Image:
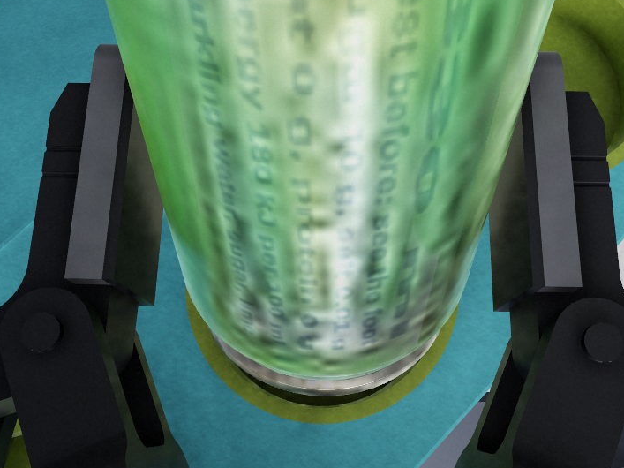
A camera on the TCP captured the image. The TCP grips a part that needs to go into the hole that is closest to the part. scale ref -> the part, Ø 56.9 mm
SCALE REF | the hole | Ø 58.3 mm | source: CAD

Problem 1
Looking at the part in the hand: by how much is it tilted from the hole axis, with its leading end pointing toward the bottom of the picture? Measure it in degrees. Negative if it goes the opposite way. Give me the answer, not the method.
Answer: 25
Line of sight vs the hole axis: 9°
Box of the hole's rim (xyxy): [200, 164, 445, 407]

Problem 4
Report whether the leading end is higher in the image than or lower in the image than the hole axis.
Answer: Lower
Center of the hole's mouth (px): (323, 281)
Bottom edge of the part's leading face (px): (325, 397)
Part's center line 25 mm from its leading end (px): (326, 206)
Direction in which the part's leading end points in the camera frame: [-0.01, 0.62, 0.78]

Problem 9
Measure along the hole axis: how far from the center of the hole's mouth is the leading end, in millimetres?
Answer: Unclear from nearly end-on: roughly 11 to 28 mm. A side view would settle it.
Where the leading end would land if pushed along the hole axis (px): (324, 291)
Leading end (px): (325, 281)
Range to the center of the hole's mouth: 16.0 cm
